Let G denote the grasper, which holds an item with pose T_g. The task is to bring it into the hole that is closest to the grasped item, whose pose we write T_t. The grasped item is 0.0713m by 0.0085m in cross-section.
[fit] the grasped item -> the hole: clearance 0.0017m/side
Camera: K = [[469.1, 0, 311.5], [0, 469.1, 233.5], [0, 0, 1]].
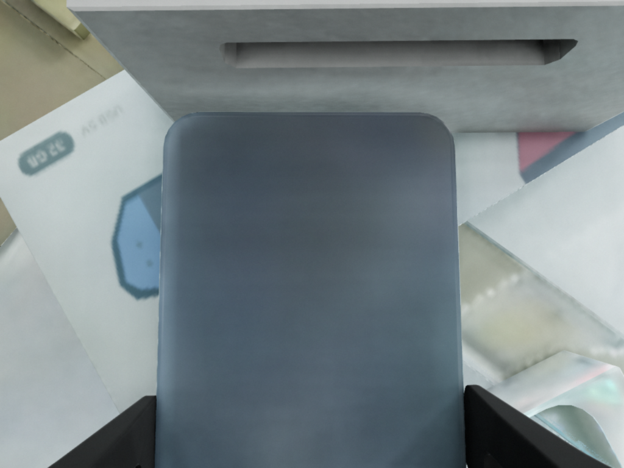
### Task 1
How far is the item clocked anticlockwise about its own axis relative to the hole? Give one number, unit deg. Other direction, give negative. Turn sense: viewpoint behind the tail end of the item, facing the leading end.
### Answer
-1.0
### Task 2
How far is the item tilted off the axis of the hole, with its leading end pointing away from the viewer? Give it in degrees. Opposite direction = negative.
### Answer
0.9
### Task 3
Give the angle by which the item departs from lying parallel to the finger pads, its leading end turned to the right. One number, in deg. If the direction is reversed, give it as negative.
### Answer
0.2
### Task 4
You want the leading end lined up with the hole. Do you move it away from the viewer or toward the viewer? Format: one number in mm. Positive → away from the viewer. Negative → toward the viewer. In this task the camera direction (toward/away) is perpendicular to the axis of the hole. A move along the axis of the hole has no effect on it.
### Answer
-14.9
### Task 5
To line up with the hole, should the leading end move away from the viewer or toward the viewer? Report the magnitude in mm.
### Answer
toward, 14.9 mm
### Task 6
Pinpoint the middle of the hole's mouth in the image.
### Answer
(394, 54)
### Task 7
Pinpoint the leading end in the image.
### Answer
(309, 114)
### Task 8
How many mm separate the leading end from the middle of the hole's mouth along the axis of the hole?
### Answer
7.6 mm
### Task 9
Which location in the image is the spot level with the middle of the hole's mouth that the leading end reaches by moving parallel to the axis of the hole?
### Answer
(309, 85)
